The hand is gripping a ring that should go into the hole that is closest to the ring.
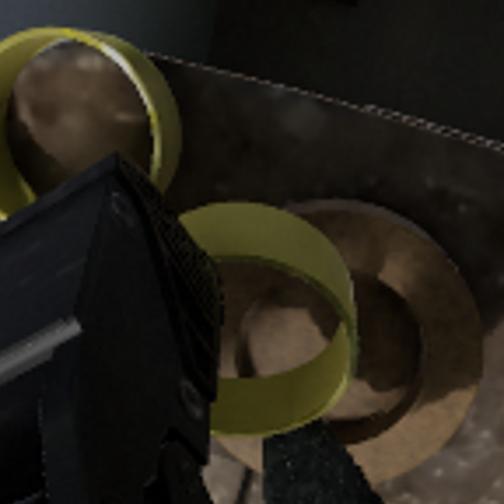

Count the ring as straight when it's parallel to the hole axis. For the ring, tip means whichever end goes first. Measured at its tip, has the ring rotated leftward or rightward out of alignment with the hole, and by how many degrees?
Leftward, 4°
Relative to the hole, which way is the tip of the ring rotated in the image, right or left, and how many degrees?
Left, 4 degrees
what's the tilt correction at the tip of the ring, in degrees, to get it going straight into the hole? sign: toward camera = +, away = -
-19°
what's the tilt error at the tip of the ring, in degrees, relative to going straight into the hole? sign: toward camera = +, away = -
+19°
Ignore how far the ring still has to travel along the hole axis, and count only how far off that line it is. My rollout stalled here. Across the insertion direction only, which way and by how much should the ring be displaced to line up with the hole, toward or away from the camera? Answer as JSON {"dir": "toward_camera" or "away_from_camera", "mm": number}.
{"dir": "away_from_camera", "mm": 21.5}
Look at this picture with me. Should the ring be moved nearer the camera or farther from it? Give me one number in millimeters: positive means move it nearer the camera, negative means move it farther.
-21.5 mm
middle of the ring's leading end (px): (242, 300)
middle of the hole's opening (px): (329, 361)
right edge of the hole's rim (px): (427, 373)
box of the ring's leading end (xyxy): [134, 200, 352, 382]
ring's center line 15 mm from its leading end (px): (238, 341)
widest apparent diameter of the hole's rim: 192 px
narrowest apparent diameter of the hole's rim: 179 px
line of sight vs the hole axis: 22°
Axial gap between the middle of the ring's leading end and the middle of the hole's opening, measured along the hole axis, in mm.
Unclear at this size: about 6 to 26 mm. A closer look would help.
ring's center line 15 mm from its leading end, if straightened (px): (235, 321)
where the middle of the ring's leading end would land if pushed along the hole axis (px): (251, 274)
